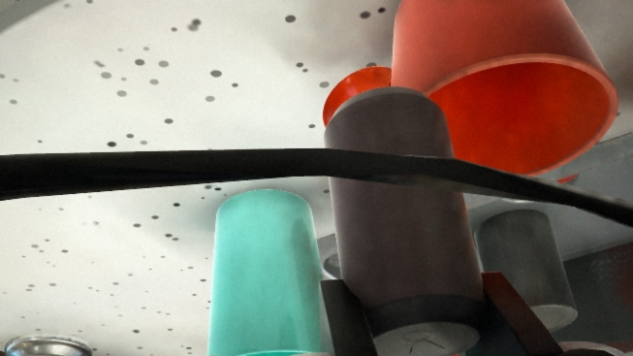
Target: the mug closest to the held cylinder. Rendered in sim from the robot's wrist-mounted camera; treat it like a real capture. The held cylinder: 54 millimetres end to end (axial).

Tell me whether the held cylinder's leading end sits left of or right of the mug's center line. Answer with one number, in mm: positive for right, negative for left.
-26.7
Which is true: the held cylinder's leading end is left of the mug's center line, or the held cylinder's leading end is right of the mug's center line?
left
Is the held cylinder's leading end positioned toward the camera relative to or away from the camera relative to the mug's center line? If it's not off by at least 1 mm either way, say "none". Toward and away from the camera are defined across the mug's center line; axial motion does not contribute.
toward
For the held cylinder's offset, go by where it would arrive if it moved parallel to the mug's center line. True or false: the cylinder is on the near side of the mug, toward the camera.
True
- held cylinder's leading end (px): [382, 118]
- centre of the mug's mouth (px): [500, 129]
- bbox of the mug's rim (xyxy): [396, 61, 608, 183]
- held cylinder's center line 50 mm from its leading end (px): [417, 324]
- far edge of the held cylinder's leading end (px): [391, 147]
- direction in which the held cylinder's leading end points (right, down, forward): [-0.07, -0.86, 0.50]
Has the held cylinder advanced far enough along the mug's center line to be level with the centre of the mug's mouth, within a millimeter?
no
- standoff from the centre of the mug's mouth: 12.2 mm
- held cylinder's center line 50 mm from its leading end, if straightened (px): [413, 324]
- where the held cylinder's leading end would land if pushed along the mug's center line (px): [375, 76]
